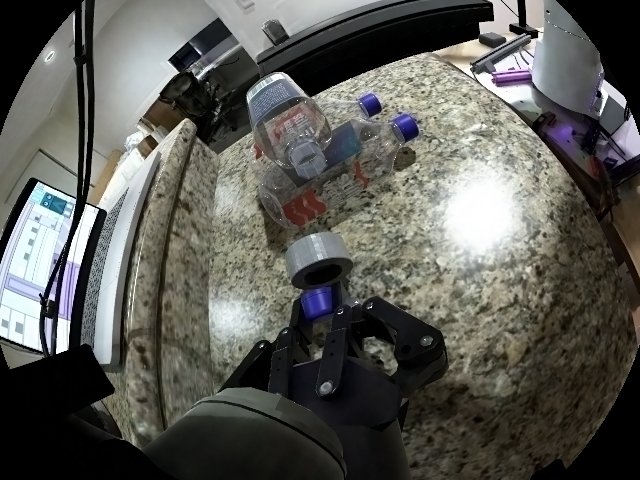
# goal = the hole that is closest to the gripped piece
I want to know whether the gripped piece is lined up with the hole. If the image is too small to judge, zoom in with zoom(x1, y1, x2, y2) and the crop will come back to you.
zoom(260, 240, 360, 340)
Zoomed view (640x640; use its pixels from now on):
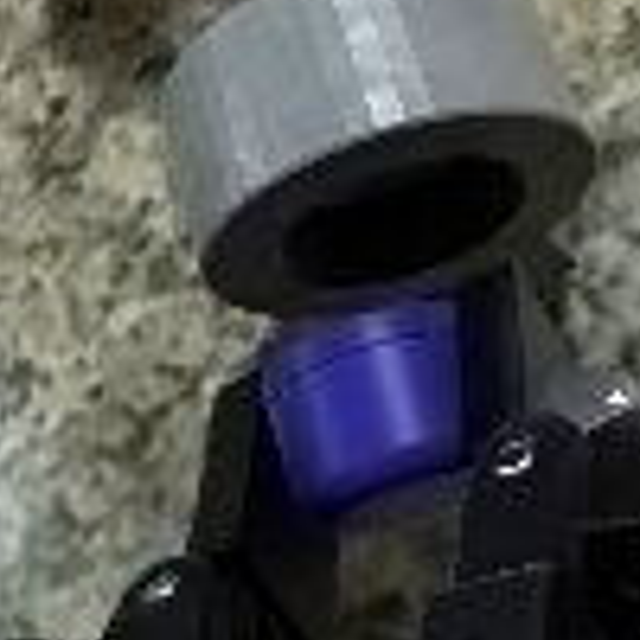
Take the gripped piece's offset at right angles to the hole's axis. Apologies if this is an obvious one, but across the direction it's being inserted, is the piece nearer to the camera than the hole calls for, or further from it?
further
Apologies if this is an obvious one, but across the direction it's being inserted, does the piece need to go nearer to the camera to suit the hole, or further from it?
nearer
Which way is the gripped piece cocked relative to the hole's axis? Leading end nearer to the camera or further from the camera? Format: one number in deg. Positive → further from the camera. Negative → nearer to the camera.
0
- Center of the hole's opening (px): (403, 226)
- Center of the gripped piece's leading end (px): (372, 353)
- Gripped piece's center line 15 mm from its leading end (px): (407, 461)
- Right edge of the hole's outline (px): (528, 184)
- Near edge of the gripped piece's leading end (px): (357, 314)
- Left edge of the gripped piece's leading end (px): (262, 387)
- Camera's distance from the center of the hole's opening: 18.2 cm
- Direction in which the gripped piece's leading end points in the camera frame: [-0.29, -0.79, 0.53]
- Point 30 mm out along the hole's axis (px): (480, 450)
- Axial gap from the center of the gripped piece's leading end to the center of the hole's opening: 10.1 mm
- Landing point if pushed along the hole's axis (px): (350, 283)
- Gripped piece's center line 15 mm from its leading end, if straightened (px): (407, 461)
